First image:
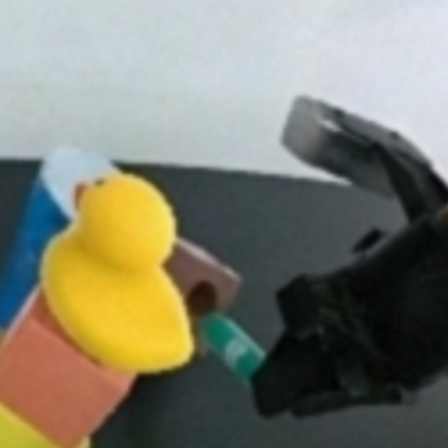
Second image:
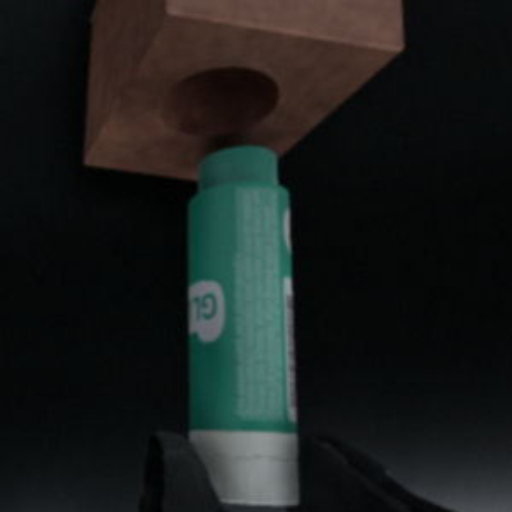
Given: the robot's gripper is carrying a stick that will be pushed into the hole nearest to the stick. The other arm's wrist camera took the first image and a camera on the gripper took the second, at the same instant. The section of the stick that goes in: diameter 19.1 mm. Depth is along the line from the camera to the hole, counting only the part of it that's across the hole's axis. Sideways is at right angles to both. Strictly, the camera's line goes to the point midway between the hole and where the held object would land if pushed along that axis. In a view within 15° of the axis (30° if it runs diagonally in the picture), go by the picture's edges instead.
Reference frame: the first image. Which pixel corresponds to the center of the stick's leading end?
(210, 324)
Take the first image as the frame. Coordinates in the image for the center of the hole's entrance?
(202, 299)
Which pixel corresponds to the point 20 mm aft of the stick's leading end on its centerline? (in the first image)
(231, 344)
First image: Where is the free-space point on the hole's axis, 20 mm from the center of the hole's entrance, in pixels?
(222, 316)
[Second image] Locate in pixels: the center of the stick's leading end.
(236, 163)
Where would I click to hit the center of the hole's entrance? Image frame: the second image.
(217, 104)
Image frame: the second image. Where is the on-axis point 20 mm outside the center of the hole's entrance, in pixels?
(215, 201)
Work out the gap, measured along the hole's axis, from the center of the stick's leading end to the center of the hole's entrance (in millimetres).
5.4
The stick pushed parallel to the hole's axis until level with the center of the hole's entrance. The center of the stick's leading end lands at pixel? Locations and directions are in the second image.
(236, 139)
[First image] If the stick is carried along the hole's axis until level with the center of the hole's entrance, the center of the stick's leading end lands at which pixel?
(205, 320)
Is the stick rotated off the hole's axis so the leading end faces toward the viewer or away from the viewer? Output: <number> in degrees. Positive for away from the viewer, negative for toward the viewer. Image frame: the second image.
-4
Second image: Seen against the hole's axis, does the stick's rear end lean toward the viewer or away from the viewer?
away
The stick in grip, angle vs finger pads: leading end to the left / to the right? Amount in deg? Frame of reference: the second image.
2° right
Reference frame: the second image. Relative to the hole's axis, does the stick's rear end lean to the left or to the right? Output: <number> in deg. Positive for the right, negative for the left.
1
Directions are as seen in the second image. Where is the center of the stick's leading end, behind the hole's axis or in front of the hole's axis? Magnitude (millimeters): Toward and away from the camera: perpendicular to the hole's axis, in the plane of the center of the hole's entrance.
13.3 mm behind
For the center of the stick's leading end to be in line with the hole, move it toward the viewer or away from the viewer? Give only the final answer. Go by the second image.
toward
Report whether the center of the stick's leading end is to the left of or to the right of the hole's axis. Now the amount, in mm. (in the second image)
3.7 mm right
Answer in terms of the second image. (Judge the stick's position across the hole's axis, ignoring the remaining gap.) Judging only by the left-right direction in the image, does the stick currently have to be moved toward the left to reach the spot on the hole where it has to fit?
Yes
